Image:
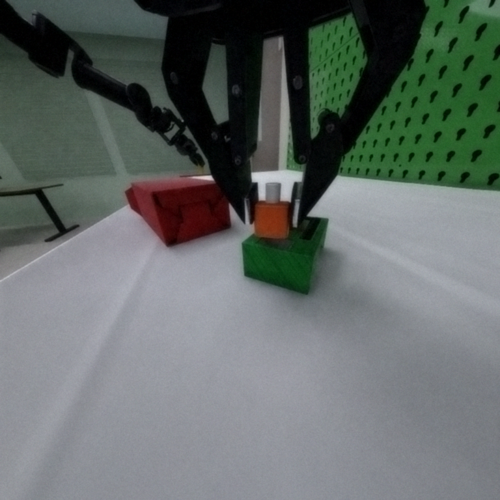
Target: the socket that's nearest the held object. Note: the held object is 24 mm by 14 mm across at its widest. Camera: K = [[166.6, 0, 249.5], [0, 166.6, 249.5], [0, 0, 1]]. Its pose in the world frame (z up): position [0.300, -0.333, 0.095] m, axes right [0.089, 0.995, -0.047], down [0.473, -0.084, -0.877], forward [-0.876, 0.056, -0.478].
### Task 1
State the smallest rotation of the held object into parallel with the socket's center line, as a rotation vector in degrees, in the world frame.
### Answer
[1, 1, 0]

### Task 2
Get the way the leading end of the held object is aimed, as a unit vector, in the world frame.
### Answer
[0.01, -0.02, -1.00]

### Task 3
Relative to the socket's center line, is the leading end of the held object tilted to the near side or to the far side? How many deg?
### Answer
1° to the near side

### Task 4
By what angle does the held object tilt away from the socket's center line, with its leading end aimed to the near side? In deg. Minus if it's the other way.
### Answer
1

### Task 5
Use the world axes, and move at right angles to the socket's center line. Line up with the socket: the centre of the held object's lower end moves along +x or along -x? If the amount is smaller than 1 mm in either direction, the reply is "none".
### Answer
-x

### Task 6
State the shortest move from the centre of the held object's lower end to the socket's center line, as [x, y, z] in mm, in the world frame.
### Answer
[-5.8, 4.6, 0.0]

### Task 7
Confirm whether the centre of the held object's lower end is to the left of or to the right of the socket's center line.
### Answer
left

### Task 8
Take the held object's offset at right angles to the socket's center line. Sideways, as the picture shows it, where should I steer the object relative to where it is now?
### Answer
Further right

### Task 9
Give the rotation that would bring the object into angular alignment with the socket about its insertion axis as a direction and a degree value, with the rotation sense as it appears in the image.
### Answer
clockwise 14 deg

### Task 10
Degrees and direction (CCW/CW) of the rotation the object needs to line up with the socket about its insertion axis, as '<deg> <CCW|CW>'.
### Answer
14 CW

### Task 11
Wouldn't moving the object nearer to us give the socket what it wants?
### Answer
No

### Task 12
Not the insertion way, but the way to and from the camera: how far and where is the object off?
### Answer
7 mm too close to the camera

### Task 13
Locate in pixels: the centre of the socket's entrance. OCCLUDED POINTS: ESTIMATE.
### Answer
[275, 241]

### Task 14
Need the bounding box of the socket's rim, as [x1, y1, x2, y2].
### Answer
[256, 235, 294, 249]

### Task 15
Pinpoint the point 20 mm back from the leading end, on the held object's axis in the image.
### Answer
[272, 208]

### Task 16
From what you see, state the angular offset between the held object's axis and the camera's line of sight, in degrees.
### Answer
67

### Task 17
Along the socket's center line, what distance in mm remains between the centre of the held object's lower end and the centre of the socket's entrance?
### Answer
9 mm

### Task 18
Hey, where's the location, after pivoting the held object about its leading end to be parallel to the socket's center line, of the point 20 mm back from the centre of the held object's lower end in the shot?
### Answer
[272, 208]

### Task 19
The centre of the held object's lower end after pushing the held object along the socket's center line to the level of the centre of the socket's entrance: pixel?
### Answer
[271, 245]
